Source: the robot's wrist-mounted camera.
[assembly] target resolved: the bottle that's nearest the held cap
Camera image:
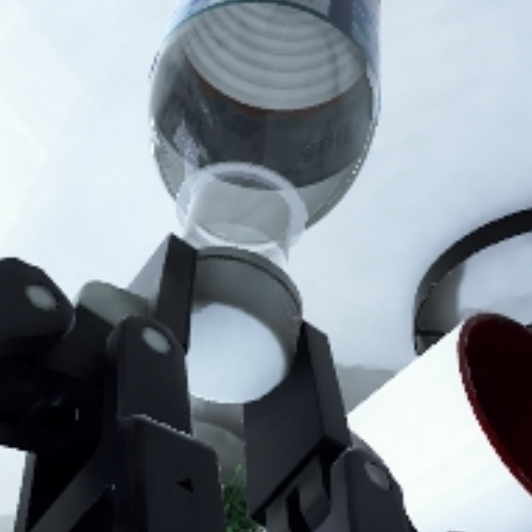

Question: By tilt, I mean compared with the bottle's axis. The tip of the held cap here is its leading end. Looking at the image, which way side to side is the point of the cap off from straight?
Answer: Right
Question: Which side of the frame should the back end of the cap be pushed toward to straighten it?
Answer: Right
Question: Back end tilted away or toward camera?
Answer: toward
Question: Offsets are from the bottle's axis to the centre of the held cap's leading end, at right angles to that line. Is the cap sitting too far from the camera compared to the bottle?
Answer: No
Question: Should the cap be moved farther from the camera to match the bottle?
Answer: Yes
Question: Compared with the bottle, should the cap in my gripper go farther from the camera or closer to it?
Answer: It should go farther from the camera.
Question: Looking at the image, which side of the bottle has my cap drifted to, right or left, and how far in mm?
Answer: Right, 2 mm
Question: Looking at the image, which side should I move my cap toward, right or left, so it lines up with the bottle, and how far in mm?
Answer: Left, 2 mm
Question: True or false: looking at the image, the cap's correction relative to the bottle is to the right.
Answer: False
